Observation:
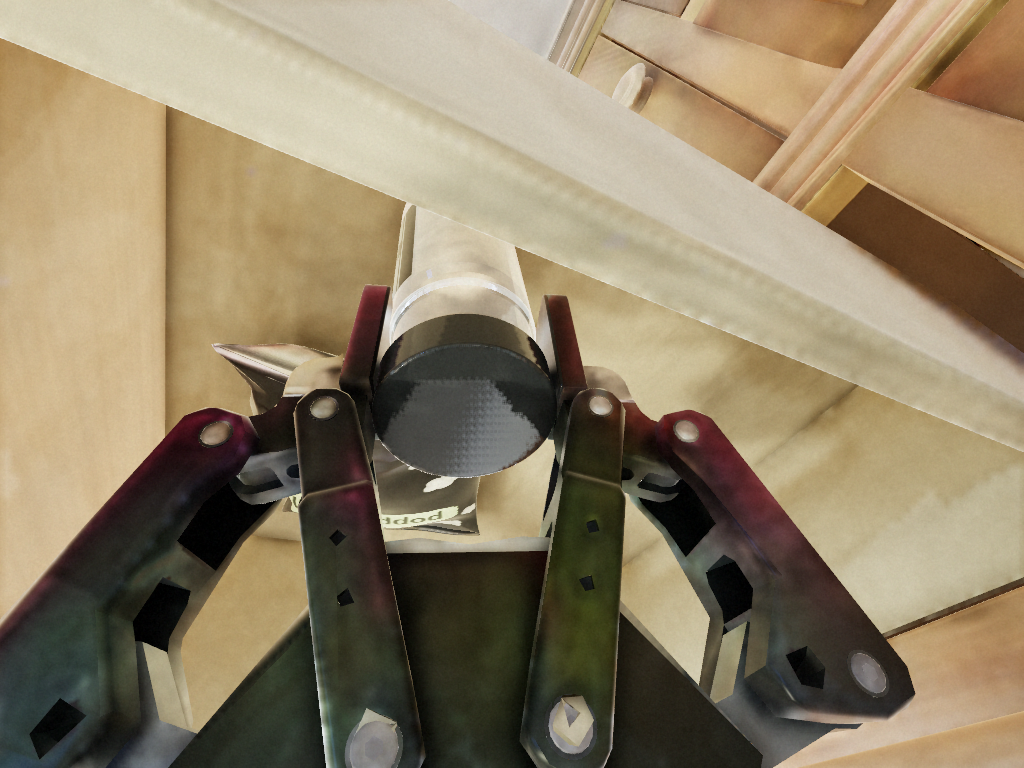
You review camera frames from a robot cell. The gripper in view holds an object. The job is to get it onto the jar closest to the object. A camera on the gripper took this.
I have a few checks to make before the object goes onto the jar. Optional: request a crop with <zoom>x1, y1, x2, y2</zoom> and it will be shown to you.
<zoom>320, 240, 610, 530</zoom>
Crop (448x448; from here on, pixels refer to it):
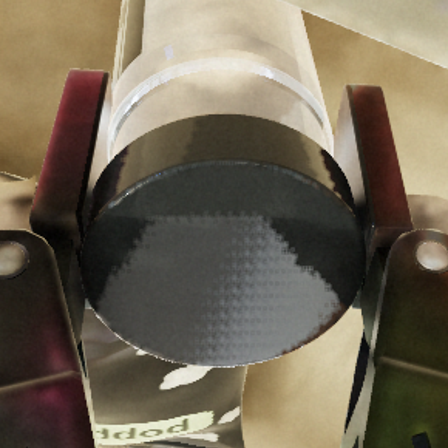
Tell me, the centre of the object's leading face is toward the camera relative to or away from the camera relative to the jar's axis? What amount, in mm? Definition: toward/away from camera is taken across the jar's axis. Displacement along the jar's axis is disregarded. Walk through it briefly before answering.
Leading end at (224, 226), jar at (224, 205)
Gap along the axis ≈ 5.2 mm
Pushed straight on, it lands at (223, 206)
Its miss has a component of 0.4 px away from the camera
Scale that way ≈ 4.27 px/mm
Offset = 0.4 / 4.27 = 0.1 mm
Answer: away, 0.1 mm
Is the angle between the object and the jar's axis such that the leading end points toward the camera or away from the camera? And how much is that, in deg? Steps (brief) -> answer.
Leading end at (224, 226)
10 mm back along its center line: (226, 267)
If it were straight, that would be at (226, 270)
The difference has a component of 2.6 px toward the camera
At about 4.31 px/mm, that's 2.6 / 4.31 = 0.6 mm
Its rear end leans asin(0.6 / 10) = 3° that way, so its leading end points away from the camera
Answer: away, 3 degrees
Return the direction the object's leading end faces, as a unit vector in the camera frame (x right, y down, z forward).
[-0.11, -0.64, 0.76]
